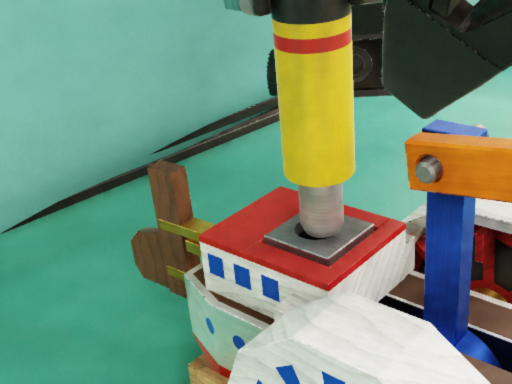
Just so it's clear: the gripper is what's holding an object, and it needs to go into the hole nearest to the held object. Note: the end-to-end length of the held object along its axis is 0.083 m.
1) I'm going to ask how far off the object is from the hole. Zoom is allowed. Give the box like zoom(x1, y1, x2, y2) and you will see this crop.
zoom(180, 60, 430, 310)
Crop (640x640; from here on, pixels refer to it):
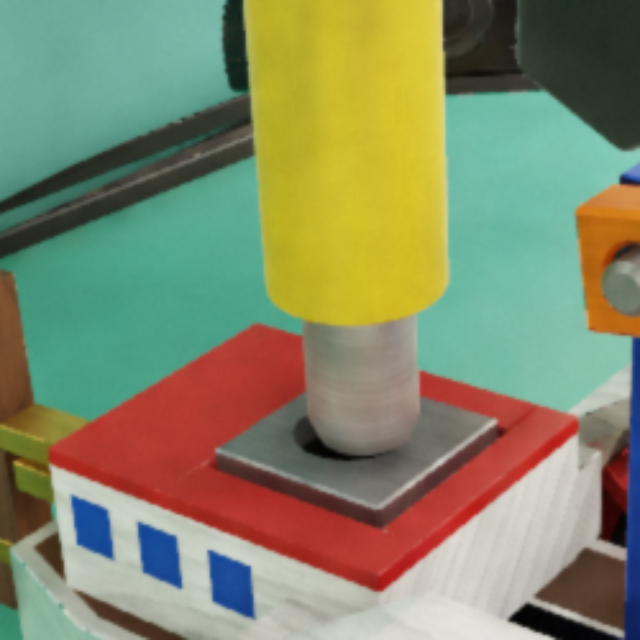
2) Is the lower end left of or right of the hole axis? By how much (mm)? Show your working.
Lower end at (364, 431), hole at (350, 431)
Gap along the axis ≈ 1.3 mm
Pushed straight in, it lands at (365, 440)
Its miss has a component of 14.4 px right
Scale that way ≈ 7.88 px/mm
Offset = 14.4 / 7.88 = 1.8 mm
So: Right, 1.8 mm
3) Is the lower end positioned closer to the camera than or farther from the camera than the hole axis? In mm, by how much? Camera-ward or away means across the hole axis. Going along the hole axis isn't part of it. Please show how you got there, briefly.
Lower end at (364, 431), hole at (350, 431)
Gap along the axis ≈ 1.3 mm
Pushed straight in, it lands at (365, 440)
Its miss has a component of 9.3 px closer to the camera
Scale that way ≈ 3.88 px/mm
Offset = 9.3 / 3.88 = 2.4 mm
So: Closer, 2.4 mm
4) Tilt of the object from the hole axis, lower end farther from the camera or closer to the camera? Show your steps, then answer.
Lower end at (364, 431)
50 mm back along its center line: (345, 56)
If it were straight, that would be at (345, 49)
The difference has a component of 6.0 px closer to the camera
At about 2.67 px/mm, that's 6.0 / 2.67 = 2.2 mm
Its top leans asin(2.2 / 50) = 3° that way, so its lower end points farther from the camera
So: Farther
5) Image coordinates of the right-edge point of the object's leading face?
(415, 428)
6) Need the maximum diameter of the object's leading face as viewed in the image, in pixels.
101 px
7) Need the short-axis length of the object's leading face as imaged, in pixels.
53 px
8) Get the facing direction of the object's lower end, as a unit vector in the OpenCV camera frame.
[0.09, 0.87, 0.48]
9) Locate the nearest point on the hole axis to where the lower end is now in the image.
(349, 422)
